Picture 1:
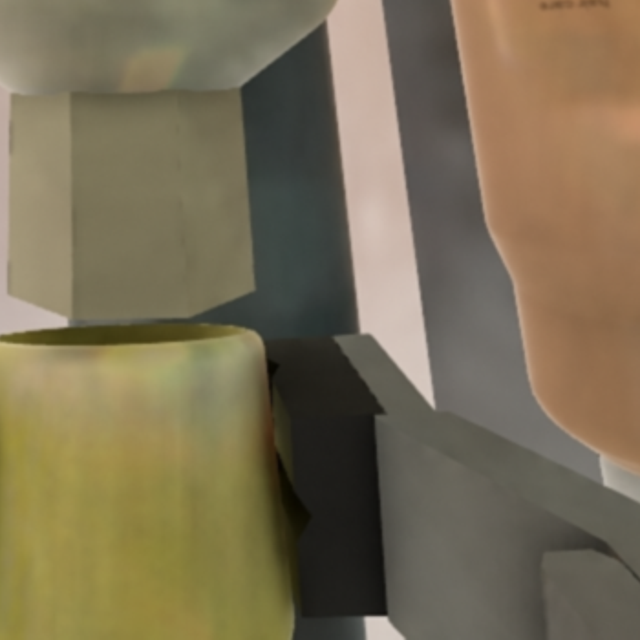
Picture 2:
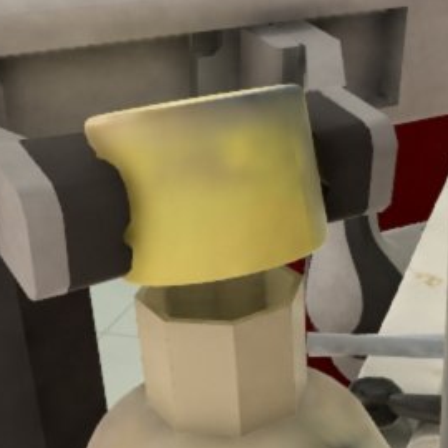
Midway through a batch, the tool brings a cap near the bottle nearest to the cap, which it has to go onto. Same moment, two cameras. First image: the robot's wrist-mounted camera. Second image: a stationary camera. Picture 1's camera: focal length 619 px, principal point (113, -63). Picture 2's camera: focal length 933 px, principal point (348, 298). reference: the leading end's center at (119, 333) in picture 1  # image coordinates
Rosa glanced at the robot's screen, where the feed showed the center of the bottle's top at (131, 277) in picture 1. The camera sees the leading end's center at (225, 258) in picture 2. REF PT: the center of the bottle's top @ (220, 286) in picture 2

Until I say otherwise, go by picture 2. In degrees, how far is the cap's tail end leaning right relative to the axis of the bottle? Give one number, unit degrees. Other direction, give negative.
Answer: -7
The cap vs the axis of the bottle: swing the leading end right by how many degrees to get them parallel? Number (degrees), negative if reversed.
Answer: -7
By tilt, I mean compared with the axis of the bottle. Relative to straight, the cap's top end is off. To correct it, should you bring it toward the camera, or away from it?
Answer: toward
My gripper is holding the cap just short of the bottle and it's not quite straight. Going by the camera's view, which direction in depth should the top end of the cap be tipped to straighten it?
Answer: Toward the camera
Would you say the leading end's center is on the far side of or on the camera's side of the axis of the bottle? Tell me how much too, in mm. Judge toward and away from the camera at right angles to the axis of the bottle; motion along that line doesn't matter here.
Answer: 5.5 mm to the camera's side
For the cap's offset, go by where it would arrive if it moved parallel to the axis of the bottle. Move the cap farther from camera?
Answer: Yes
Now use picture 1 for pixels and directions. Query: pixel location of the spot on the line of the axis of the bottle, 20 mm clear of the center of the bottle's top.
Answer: (137, 482)
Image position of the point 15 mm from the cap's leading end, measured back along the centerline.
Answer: (124, 495)
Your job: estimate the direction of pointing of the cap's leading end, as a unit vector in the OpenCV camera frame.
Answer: [-0.03, -0.88, 0.48]
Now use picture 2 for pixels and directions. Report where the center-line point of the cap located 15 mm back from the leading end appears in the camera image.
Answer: (207, 165)
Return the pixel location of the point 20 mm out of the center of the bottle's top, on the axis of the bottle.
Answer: (212, 172)
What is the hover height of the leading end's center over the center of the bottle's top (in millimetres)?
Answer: 7.5
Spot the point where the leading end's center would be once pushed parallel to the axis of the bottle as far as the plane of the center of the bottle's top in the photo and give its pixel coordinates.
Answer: (228, 300)
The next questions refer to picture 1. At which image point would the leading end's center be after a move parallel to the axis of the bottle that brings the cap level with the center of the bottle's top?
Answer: (117, 265)
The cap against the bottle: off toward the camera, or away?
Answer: away
